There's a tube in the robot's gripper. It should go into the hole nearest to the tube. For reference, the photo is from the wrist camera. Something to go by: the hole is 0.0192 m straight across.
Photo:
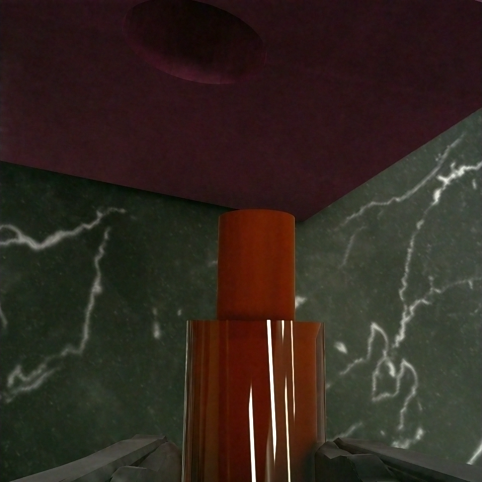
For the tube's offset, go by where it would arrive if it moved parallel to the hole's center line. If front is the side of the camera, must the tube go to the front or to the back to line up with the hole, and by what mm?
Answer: To the back, 3.7 mm.
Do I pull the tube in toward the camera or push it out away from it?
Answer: Push it out away from the camera, 3.7 mm.
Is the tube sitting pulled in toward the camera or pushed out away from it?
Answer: Pulled in toward the camera, 3.7 mm.
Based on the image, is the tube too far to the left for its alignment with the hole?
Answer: No
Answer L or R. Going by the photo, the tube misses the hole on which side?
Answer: R
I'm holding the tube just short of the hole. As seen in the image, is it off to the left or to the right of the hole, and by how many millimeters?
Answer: To the right, 11.4 mm
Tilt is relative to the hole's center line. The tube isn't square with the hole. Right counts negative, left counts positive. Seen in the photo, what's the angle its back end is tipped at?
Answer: -8.4°
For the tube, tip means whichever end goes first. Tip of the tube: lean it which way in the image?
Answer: Right
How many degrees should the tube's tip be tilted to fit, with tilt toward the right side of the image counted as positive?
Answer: 8.4°
